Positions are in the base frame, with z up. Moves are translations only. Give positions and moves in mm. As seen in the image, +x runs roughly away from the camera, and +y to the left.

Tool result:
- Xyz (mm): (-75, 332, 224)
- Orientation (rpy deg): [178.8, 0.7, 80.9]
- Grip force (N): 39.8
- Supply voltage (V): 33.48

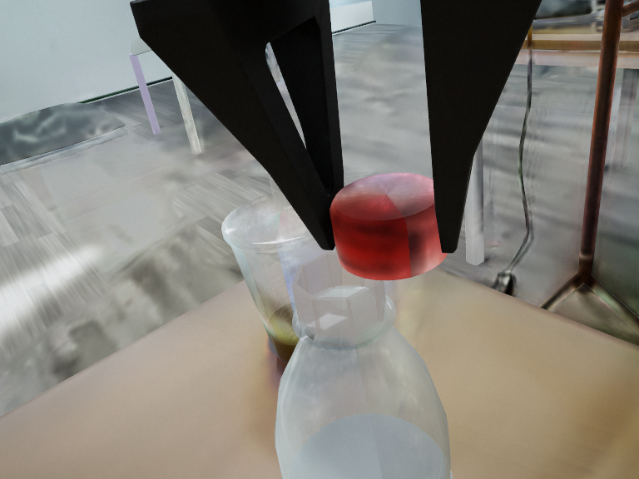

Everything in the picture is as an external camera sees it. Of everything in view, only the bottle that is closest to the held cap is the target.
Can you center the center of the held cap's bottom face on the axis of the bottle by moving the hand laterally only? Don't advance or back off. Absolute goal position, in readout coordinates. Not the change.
(-80, 348, 224)

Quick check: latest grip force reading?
39.8 N
